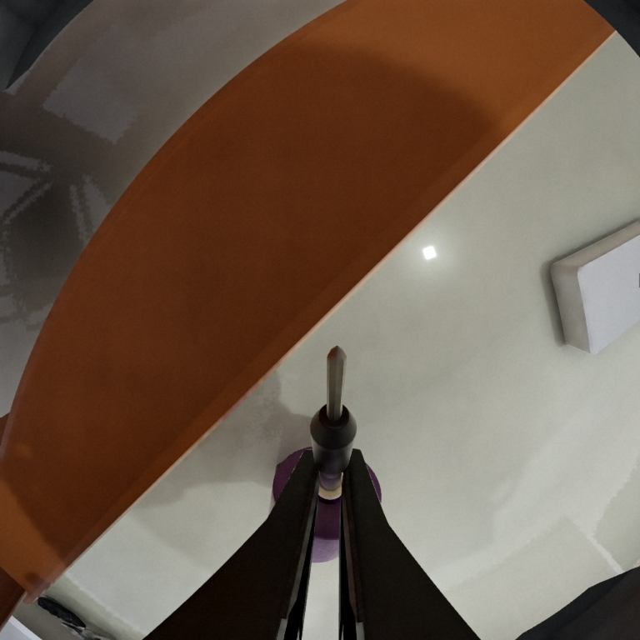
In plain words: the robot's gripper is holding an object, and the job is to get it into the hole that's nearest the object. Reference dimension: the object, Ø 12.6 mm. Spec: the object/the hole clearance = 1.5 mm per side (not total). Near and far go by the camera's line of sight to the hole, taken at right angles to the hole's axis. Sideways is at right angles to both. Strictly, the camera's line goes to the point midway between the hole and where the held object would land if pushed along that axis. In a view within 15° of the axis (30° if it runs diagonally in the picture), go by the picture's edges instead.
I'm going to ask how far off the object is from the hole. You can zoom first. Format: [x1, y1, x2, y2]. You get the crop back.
[270, 410, 400, 540]
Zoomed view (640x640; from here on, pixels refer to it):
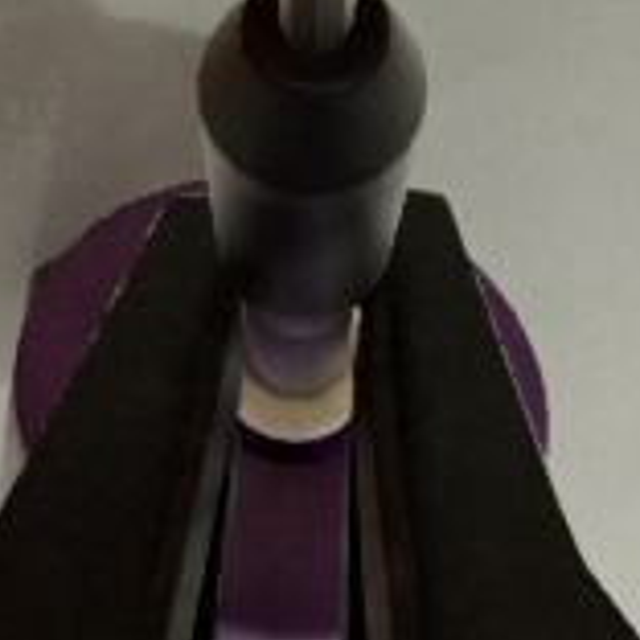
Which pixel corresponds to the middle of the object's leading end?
(296, 373)
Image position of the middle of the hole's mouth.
(290, 387)
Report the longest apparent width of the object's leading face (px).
146
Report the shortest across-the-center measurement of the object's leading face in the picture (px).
137
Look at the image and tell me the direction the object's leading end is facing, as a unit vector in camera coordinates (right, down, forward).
[0.02, 0.61, 0.79]
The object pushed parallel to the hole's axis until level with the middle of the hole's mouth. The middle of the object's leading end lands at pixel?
(289, 388)
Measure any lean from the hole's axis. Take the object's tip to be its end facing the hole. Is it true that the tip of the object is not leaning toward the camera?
Yes
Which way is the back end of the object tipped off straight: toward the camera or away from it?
The back end is tipped toward the camera.
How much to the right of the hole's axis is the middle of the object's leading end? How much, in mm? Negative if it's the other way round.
-0.1
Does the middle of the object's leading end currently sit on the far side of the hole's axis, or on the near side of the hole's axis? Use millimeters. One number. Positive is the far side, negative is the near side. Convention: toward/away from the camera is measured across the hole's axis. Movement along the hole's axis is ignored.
-0.1
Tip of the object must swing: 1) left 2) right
1
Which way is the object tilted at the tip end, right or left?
Right
